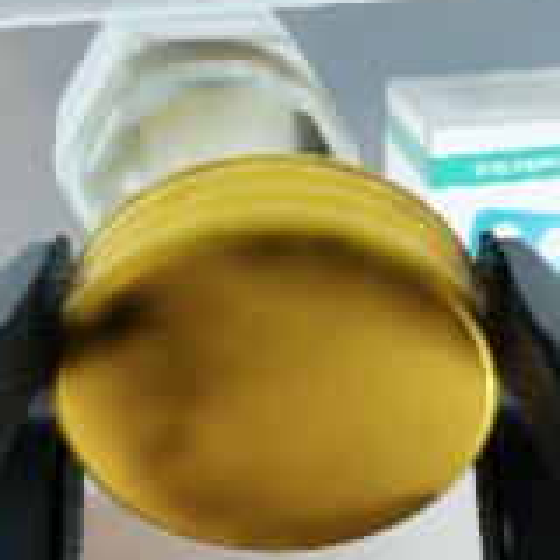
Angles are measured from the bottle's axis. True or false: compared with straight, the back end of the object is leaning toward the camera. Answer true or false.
false
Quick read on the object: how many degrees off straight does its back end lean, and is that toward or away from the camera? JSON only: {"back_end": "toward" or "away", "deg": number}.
{"back_end": "away", "deg": 4}
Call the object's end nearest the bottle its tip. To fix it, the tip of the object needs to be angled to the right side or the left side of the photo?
It needs to be angled to the left side.
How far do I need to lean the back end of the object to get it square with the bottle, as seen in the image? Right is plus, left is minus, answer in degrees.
13°
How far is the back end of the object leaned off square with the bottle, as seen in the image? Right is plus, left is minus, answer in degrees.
-13°
